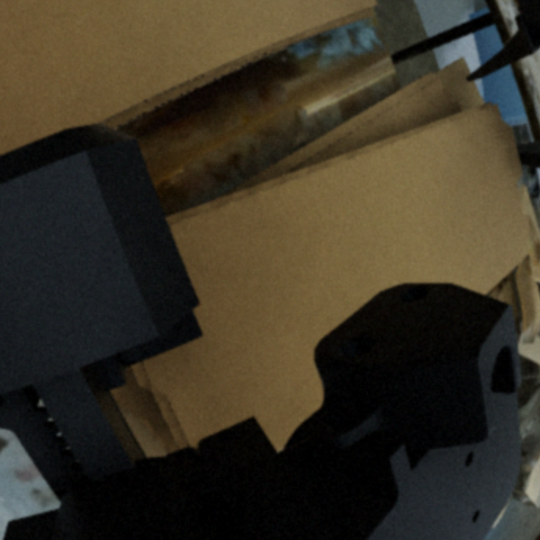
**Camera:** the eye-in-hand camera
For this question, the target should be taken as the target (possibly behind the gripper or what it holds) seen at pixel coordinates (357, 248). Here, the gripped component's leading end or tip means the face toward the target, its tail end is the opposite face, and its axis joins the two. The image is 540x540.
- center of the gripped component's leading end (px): (395, 249)
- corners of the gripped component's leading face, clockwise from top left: (83, 246), (495, 99), (528, 244), (187, 484)
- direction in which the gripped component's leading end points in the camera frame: [-0.43, 0.08, 0.90]
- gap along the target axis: 20.7 mm
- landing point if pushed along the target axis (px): (369, 248)
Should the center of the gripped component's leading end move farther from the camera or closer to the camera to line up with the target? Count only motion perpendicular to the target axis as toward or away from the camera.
closer
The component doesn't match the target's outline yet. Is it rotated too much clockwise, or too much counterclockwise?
It's rotated too much clockwise.
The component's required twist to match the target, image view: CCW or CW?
CCW
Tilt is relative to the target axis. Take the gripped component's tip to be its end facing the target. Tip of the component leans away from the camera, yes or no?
Yes
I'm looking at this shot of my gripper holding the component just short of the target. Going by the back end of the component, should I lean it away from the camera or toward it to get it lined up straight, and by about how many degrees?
Away from the camera, 2°
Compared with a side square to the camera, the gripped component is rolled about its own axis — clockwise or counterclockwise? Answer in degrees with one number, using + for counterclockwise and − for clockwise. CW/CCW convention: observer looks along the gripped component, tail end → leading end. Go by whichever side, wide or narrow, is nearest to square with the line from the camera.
23
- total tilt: 2°
